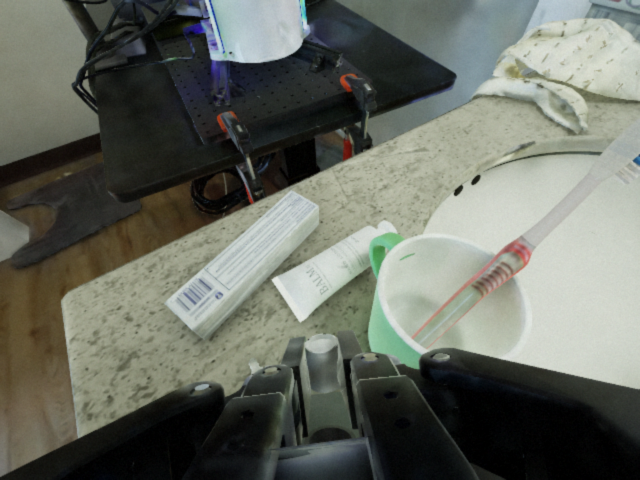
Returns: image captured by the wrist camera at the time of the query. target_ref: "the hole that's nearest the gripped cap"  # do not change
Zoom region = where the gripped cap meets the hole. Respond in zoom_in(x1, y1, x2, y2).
zoom_in(230, 260, 430, 460)
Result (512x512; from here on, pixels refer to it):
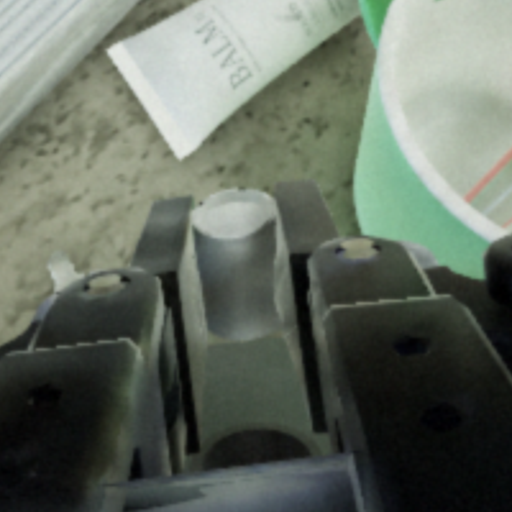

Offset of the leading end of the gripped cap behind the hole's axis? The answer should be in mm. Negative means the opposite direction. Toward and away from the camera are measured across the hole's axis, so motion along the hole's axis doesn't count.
-12.9

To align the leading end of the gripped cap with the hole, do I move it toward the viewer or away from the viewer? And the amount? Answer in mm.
away, 12.9 mm

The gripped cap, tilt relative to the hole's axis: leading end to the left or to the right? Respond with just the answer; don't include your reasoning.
right

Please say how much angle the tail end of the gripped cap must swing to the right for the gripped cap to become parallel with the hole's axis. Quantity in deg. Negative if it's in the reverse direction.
4

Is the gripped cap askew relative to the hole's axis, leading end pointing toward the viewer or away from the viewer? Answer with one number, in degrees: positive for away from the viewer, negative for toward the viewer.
15

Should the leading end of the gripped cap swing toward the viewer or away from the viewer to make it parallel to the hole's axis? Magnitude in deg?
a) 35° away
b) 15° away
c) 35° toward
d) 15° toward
d
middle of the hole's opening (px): (257, 461)
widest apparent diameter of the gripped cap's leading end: 104 px
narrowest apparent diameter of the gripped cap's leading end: 70 px
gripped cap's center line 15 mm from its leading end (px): (236, 225)
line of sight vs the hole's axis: 58°
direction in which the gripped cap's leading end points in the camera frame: [0.14, 0.97, 0.22]
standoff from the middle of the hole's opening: 33.2 mm
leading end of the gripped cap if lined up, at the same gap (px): (245, 275)
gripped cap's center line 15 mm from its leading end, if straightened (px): (243, 214)
